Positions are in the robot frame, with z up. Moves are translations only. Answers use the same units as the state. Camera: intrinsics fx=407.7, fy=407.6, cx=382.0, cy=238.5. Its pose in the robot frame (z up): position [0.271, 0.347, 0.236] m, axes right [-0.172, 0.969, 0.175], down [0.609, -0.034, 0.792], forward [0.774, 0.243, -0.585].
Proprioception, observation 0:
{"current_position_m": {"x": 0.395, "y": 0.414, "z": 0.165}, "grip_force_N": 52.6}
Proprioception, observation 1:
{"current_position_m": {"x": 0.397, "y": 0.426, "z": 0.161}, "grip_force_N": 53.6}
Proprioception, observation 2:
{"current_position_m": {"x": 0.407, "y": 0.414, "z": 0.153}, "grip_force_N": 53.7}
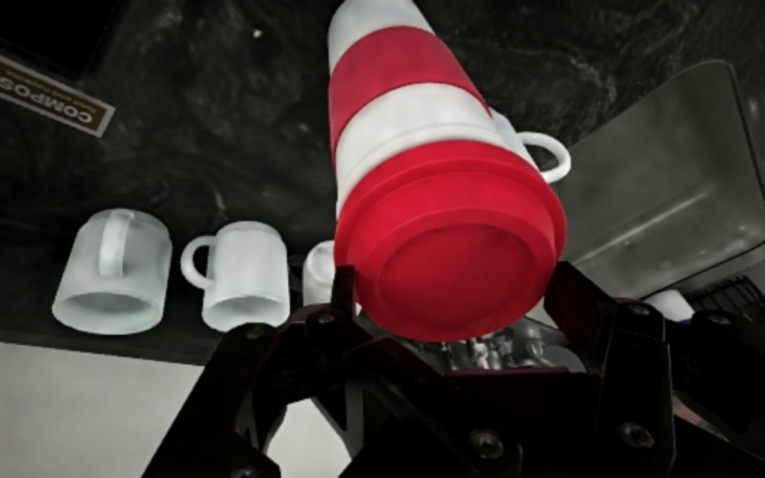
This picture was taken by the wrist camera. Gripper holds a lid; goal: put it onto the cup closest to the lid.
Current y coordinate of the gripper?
0.414 m

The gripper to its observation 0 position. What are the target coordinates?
{"x": 0.395, "y": 0.414, "z": 0.165}

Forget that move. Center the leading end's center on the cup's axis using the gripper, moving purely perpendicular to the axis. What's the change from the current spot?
{"x": 0.002, "y": 0.000, "z": 0.000}

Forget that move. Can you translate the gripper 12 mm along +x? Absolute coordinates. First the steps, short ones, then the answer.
Now at {"x": 0.407, "y": 0.414, "z": 0.153}
Move by {"x": 0.012, "y": 0.000, "z": 0.000}
x: 0.407 + 0.012 = 0.419
y: 0.414 + 0.000 = 0.414
z: 0.153 + 0.000 = 0.153
Final answer: {"x": 0.419, "y": 0.414, "z": 0.153}
